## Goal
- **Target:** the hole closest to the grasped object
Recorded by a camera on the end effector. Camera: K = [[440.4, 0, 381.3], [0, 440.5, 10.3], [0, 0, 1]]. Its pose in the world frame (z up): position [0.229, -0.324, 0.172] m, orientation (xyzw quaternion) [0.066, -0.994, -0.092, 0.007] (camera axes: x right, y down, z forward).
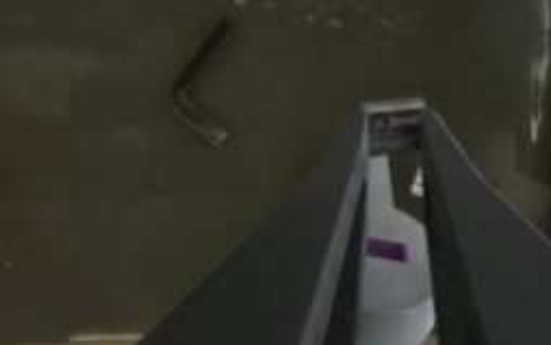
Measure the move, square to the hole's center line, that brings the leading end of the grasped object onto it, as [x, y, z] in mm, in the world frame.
[-0.1, 0.0, -0.4]
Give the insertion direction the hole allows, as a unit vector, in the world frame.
[0.07, 1.00, 0.00]
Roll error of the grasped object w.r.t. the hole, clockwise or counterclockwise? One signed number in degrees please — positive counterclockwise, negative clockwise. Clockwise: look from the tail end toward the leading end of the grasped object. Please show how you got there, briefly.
Across its leading end, its midline runs from (364, 155) to (423, 147)
Matched to the hole, that would run from (364, 152) to (424, 150)
So it's rolled about 10° counterclockwise
=> 10
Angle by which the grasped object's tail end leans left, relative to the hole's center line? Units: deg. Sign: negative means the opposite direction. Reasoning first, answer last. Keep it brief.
Leading end at (394, 151)
10 mm back along its center line: (393, 114)
If it were straight, that would be at (402, 115)
The difference has a component of 9.4 px left
At about 4.06 px/mm, that's 9.4 / 4.06 = 2.3 mm
Its tail end leans asin(2.3 / 10) = 13° that way, so its leading end points right
=> 13
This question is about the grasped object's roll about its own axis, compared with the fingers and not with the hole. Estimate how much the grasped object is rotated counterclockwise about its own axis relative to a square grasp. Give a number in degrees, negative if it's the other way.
11
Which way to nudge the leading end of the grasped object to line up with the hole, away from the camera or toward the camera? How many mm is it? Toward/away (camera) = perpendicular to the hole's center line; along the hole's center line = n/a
0.4 mm away
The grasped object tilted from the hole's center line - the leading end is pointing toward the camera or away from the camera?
away
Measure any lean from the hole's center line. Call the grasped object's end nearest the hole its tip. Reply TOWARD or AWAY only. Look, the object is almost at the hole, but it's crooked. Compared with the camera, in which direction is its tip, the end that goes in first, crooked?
AWAY
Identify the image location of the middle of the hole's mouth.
(372, 247)
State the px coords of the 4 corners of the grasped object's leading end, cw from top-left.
(363, 151), (421, 143), (425, 151), (365, 159)
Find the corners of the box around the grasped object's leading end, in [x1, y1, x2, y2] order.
[363, 143, 425, 159]
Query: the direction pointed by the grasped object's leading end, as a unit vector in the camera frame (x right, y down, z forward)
[0.04, 0.98, 0.22]
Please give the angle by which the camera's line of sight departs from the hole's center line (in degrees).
52
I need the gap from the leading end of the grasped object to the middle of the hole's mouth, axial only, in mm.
28.1
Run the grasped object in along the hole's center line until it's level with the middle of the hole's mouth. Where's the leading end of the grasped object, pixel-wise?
(372, 248)
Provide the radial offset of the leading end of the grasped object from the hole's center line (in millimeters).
0.4
